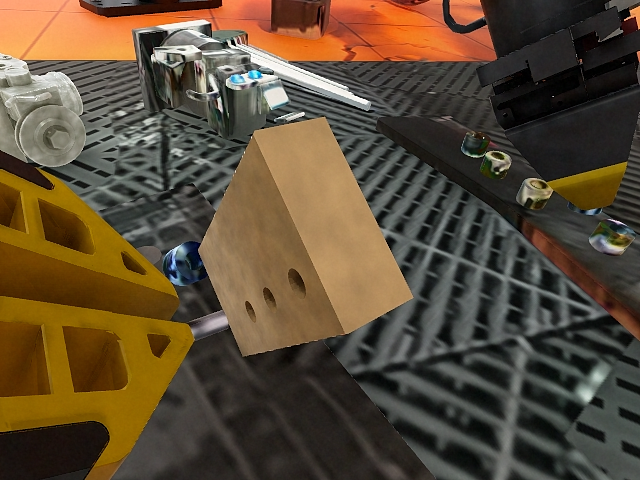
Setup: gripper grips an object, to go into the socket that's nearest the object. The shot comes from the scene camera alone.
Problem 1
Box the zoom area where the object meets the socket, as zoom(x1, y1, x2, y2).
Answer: zoom(190, 260, 310, 380)
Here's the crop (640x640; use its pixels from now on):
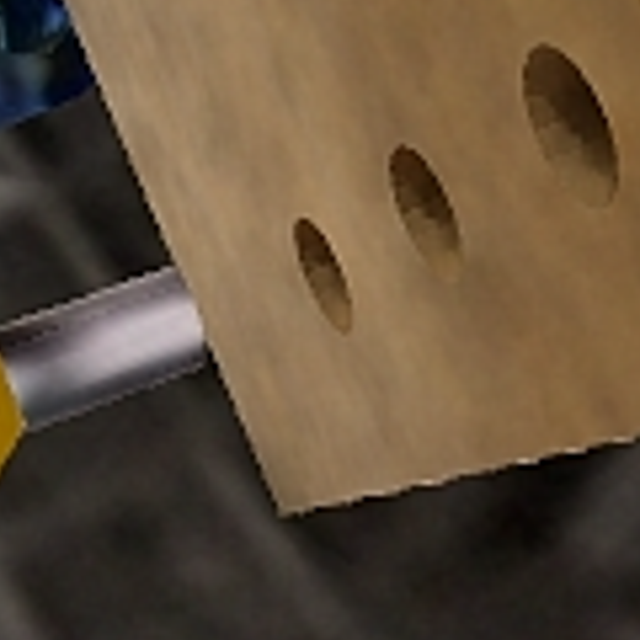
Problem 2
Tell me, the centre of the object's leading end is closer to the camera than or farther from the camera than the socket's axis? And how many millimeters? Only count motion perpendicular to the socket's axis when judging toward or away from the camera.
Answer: closer, 3 mm
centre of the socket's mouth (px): (425, 213)
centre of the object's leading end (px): (186, 316)
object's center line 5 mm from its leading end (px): (84, 353)
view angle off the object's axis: 78°
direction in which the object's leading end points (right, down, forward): [0.85, -0.25, 0.47]
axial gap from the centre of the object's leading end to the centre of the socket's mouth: 14 mm
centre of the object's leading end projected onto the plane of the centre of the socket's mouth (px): (439, 204)
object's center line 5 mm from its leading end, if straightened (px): (87, 360)
